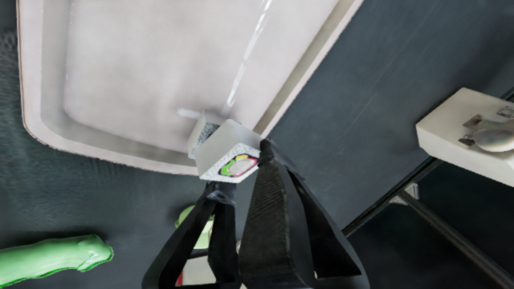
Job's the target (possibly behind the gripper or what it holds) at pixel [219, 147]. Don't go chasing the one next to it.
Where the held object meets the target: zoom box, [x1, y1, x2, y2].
[160, 70, 290, 200]
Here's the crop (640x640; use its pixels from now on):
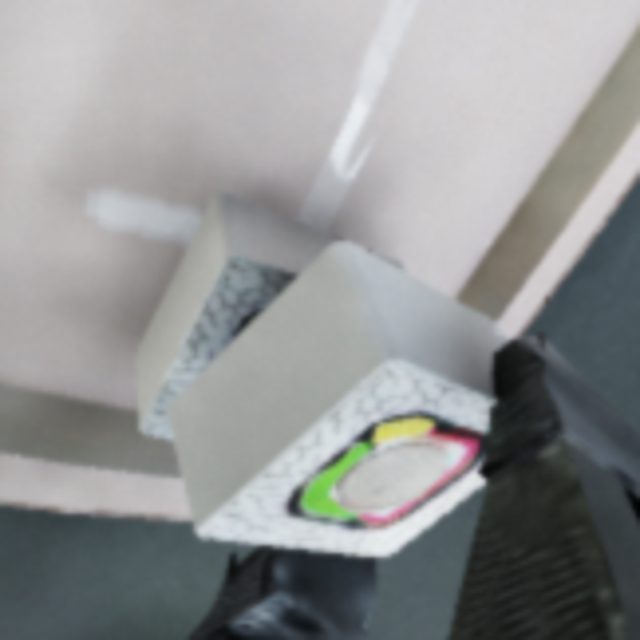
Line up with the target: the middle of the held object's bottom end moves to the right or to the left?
Left
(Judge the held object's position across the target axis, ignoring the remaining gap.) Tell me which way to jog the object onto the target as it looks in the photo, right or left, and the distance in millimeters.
Left, 8.4 millimeters
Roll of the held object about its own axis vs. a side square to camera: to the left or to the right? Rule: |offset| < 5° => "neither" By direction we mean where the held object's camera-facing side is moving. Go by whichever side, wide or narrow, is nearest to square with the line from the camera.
Left
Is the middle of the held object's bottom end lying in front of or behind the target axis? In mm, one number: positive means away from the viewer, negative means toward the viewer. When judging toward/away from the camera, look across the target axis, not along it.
-9.7
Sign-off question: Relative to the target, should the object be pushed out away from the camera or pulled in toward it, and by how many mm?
Out away from the camera, 9.7 mm
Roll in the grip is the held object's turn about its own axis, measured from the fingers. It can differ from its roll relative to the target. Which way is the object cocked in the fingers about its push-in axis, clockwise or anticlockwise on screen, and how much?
clockwise, 4.7°
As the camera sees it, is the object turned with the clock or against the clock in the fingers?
with
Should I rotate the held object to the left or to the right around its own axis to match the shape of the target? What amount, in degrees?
12.1° left
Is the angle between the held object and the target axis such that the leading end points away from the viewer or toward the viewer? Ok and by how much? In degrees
14.1° toward
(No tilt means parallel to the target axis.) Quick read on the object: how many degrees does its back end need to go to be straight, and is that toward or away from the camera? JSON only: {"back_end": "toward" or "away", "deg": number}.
{"back_end": "toward", "deg": 14.1}
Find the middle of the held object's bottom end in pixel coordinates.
(342, 361)
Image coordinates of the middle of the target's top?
(291, 380)
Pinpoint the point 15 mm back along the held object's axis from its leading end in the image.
(375, 442)
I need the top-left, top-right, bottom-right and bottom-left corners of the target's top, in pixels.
(229, 251), (440, 326), (338, 479), (134, 437)
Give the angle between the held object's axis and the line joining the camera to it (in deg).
53.6
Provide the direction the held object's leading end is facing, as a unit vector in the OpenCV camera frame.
[-0.39, -0.75, 0.53]
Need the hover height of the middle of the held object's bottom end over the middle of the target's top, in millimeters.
11.0
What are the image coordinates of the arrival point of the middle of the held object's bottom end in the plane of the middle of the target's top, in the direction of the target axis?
(328, 320)
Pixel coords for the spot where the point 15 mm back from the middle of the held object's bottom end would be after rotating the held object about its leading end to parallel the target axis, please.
(365, 428)
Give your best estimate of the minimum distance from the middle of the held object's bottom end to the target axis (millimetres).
12.8
